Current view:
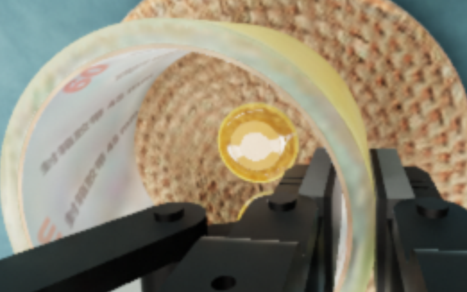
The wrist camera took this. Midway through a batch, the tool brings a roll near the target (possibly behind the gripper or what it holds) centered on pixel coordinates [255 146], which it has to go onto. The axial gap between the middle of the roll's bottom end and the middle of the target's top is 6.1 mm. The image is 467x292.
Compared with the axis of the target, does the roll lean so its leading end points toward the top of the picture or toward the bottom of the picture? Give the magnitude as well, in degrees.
0°
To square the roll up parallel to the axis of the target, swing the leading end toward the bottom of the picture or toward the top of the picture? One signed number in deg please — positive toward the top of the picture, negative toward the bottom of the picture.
0
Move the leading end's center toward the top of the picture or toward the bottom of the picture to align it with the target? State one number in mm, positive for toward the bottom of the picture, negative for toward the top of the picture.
-1.9
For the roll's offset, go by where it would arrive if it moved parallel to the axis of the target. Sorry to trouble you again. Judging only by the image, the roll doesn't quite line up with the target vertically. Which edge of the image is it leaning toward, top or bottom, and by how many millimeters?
Bottom, 1.9 mm
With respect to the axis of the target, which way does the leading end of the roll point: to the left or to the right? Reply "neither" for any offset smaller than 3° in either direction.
neither
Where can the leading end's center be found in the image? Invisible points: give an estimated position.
(237, 155)
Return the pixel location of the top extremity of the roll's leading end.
(234, 23)
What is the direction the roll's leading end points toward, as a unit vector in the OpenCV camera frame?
[0.17, -0.22, 0.96]
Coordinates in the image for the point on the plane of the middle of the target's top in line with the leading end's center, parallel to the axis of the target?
(241, 150)
